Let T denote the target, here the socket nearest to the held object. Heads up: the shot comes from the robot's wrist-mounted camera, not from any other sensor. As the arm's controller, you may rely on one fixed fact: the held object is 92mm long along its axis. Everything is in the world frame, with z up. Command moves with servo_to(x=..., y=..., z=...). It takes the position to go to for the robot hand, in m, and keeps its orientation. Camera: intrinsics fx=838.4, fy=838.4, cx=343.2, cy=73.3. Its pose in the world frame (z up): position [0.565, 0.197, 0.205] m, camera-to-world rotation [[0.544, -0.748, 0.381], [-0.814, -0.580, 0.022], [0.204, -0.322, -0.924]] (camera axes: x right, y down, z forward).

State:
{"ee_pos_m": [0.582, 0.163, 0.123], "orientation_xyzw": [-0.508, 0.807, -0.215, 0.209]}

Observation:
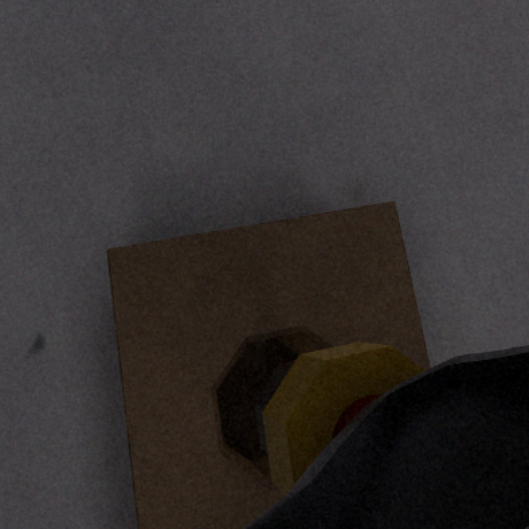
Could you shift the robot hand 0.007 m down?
servo_to(x=0.582, y=0.163, z=0.116)
